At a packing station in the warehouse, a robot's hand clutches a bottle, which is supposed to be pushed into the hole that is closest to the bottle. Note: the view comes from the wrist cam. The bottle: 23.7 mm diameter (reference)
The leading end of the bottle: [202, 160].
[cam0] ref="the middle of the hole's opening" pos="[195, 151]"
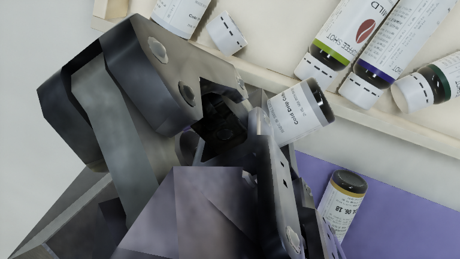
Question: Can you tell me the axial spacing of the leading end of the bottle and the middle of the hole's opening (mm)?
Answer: 1.3
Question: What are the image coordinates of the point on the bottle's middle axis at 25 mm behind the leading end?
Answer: [242, 140]
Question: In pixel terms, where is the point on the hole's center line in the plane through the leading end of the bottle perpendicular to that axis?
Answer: [197, 150]
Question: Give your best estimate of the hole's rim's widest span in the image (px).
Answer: 46
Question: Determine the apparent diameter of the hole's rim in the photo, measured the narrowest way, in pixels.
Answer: 26
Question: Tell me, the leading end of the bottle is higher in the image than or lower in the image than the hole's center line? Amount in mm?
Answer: 6.2 mm lower
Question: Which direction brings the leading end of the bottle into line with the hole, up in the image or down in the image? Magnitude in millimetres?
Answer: 6.2 mm up
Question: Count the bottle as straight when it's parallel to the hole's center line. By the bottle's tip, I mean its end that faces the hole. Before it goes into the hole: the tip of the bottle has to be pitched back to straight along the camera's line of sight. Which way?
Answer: Away from the lens
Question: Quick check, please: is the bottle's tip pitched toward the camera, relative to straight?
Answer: Yes
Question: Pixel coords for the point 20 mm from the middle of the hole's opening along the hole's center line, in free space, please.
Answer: [225, 135]
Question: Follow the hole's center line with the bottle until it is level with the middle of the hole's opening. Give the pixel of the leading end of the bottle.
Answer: [200, 161]
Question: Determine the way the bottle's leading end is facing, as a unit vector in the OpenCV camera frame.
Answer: [-0.84, 0.45, 0.31]
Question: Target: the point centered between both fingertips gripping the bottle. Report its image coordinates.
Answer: [259, 123]
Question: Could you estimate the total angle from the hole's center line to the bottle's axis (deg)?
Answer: 8
